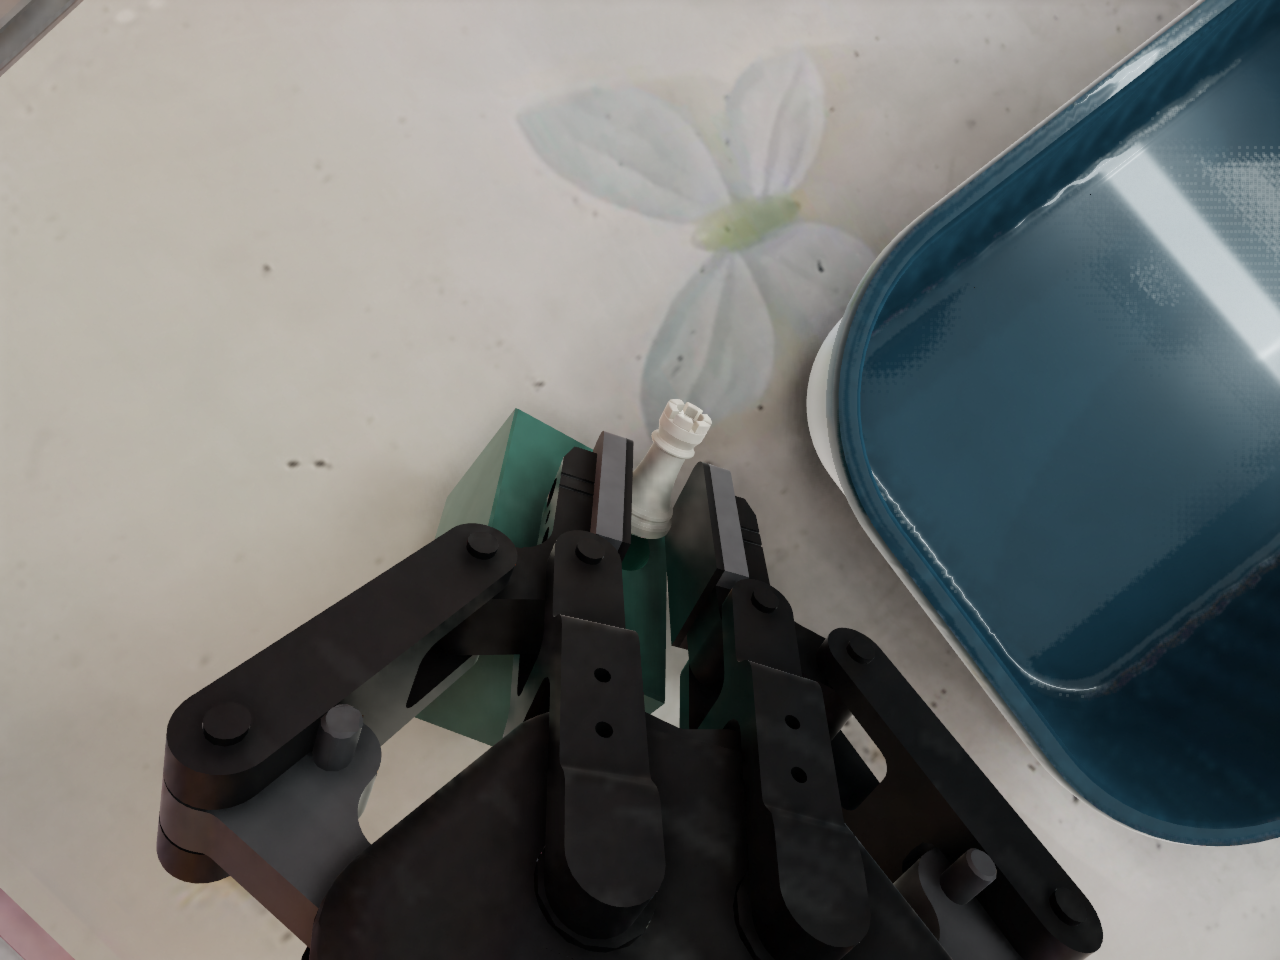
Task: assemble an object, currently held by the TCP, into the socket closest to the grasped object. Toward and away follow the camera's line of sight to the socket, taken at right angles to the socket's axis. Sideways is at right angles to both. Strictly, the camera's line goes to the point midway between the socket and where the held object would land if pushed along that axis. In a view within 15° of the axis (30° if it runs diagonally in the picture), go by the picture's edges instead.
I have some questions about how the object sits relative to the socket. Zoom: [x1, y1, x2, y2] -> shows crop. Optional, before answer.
[530, 370, 760, 600]
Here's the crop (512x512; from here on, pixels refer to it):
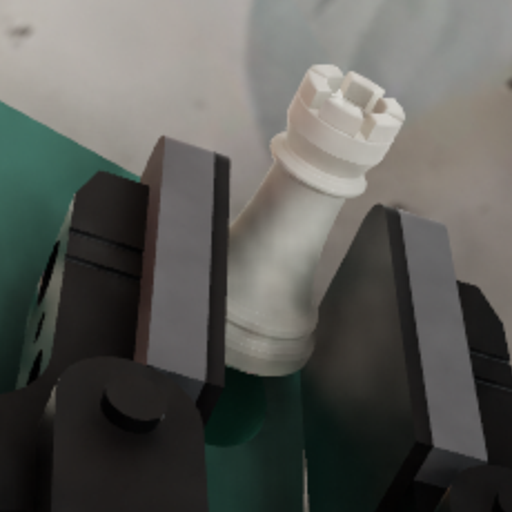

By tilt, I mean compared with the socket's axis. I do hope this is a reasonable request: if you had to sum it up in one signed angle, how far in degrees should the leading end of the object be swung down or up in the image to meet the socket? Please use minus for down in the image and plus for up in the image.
+14.4°

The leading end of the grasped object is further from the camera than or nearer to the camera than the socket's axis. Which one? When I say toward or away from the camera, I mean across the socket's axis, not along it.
further

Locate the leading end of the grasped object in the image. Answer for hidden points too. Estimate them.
[230, 326]

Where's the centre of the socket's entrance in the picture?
[192, 369]

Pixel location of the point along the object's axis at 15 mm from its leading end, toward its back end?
[294, 209]

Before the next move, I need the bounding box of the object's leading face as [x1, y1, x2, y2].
[153, 274, 305, 380]

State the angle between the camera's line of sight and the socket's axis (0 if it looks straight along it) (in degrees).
51.9°

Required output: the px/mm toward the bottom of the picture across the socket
9.7

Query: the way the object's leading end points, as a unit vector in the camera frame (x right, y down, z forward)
[-0.43, 0.79, 0.44]

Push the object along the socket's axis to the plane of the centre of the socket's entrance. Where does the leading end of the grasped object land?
[200, 355]

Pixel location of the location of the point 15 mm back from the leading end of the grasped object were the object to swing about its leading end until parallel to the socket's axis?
[317, 239]
